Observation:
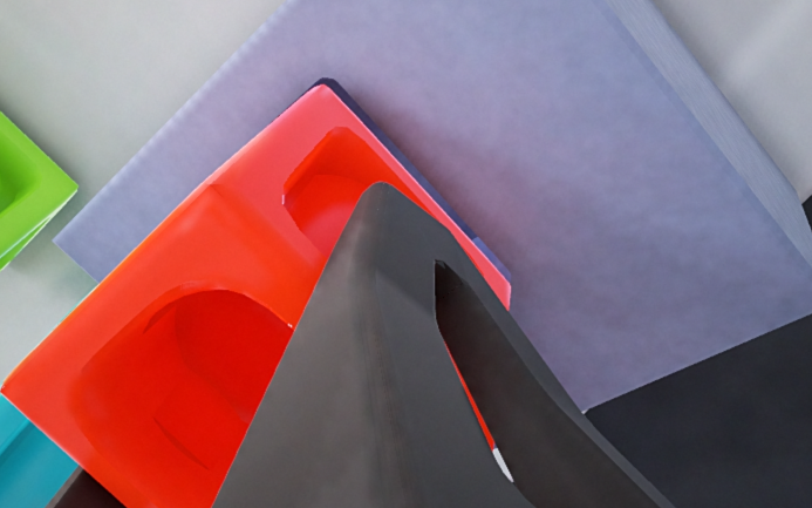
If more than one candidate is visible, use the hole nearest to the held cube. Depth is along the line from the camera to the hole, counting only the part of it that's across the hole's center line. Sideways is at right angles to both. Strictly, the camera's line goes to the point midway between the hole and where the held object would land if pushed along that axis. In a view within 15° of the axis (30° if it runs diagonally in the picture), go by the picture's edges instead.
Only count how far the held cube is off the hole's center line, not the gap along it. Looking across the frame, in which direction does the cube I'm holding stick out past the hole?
To the right.
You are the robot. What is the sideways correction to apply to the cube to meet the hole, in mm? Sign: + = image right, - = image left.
-1 mm
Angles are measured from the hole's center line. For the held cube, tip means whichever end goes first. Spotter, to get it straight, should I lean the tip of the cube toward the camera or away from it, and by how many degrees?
Toward the camera, 8°
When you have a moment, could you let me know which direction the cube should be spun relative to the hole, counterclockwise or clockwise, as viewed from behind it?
Clockwise
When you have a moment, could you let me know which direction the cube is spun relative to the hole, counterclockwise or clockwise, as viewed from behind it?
Counterclockwise
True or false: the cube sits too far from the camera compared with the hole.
False
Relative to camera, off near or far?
Near
